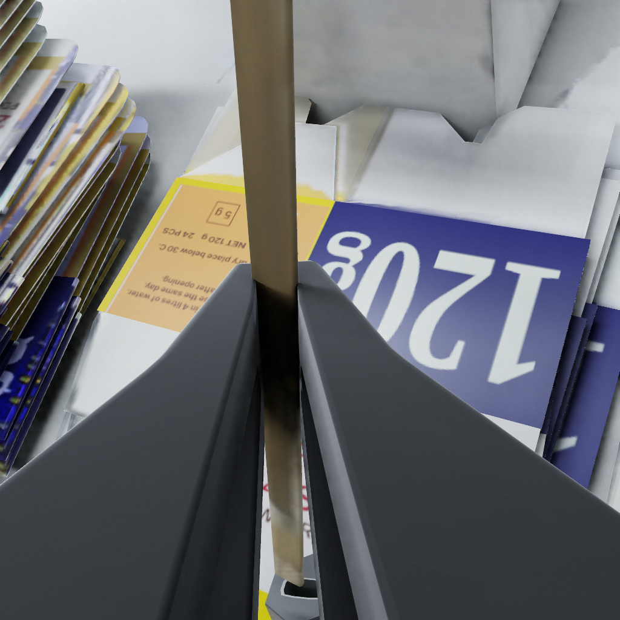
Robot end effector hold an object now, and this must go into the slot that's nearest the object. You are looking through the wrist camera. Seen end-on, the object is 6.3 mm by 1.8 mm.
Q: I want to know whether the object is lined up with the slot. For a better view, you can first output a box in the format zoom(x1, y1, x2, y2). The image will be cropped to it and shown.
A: zoom(210, 430, 400, 620)
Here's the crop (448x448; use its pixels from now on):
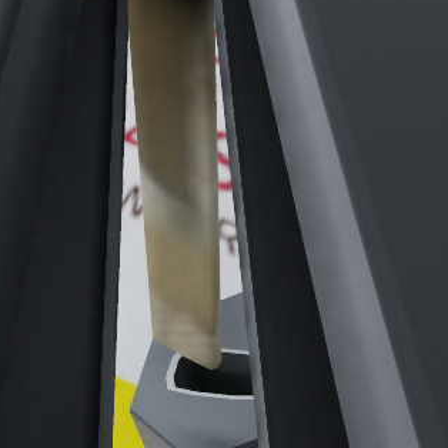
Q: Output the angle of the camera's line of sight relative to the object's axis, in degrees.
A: 27°
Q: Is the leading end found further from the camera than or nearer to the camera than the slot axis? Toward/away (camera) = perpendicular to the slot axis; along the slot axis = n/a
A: nearer
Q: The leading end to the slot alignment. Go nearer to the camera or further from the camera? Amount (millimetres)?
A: further, 6 mm
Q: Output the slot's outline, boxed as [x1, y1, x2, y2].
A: [173, 350, 268, 395]
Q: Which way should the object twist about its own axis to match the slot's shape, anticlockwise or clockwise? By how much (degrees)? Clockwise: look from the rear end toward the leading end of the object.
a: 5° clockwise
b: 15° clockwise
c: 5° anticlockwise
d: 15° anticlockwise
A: d
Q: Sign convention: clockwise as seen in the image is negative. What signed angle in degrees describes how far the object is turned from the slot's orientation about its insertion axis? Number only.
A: -15
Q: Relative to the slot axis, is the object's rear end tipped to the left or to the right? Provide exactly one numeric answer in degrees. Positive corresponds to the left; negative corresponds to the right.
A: -9
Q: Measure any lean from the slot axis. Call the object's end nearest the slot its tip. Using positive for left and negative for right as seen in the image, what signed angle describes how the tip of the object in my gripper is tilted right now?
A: 9°
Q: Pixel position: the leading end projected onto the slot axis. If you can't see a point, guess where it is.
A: (188,284)
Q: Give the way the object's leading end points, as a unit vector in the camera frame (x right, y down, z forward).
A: [0.00, 0.75, 0.66]
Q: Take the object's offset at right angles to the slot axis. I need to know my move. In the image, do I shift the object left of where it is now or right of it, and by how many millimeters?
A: Right of it, 2 mm
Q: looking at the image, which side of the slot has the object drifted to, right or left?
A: left
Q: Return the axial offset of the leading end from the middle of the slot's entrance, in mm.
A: 13 mm
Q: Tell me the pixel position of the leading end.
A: (186,346)
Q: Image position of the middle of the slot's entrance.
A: (220,372)
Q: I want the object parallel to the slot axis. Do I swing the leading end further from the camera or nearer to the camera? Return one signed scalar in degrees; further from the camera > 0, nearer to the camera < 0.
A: -12
